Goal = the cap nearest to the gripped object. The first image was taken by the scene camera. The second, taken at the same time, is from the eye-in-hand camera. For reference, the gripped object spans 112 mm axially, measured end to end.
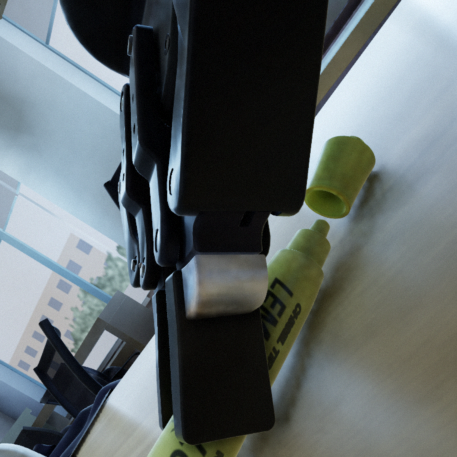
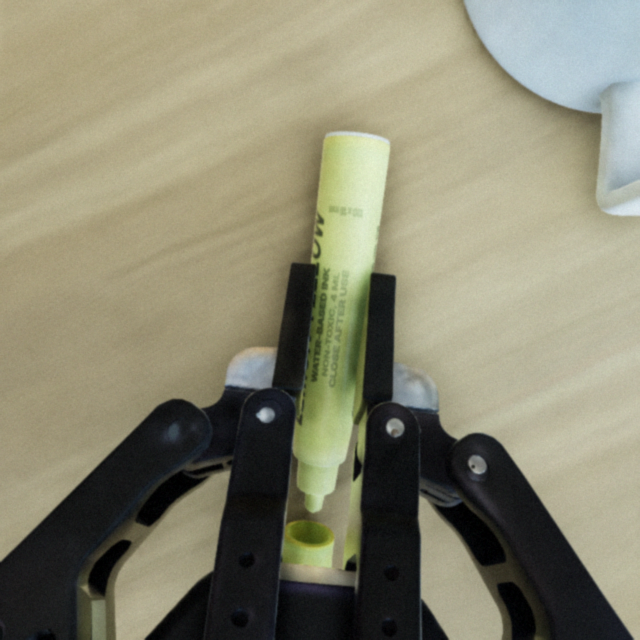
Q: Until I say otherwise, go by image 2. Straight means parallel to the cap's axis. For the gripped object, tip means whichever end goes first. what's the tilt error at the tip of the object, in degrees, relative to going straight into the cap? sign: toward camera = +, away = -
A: -4°
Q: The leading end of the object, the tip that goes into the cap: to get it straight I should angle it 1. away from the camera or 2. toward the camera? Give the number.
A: 2
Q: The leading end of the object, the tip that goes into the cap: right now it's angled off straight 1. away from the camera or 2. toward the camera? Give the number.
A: 1
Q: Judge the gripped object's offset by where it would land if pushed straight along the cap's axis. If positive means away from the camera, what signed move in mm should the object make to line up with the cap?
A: -2.1 mm
